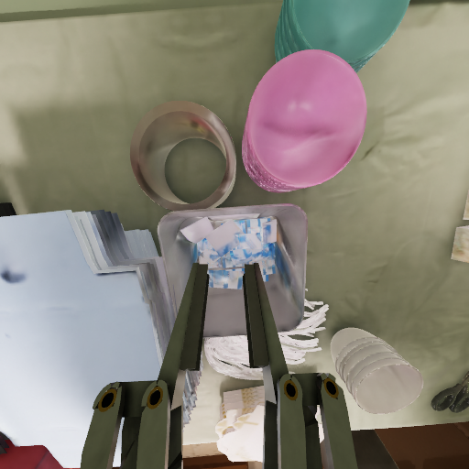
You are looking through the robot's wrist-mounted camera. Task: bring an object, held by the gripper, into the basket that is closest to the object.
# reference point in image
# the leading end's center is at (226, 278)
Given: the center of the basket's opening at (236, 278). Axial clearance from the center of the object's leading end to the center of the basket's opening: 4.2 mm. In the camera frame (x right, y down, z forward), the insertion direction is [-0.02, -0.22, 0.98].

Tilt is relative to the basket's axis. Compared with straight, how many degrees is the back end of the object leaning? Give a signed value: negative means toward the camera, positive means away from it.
+16°
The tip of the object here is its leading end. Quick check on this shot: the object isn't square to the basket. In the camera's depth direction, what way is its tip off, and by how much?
Toward the camera, 16°
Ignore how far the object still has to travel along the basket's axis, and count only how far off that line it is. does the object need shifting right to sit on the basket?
yes
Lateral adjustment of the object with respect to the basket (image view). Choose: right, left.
Right
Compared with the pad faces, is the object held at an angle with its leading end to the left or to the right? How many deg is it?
Unclear from this view: somewhere between 5 deg left and 39 deg right. A closer look or another angle would help.
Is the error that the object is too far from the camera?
No
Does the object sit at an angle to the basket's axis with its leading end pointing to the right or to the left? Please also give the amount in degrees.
right, 2 deg
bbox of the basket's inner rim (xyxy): [156, 204, 306, 339]
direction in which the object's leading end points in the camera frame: [0.01, -0.47, 0.88]
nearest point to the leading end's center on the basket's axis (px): (237, 280)
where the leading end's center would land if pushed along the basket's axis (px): (226, 275)
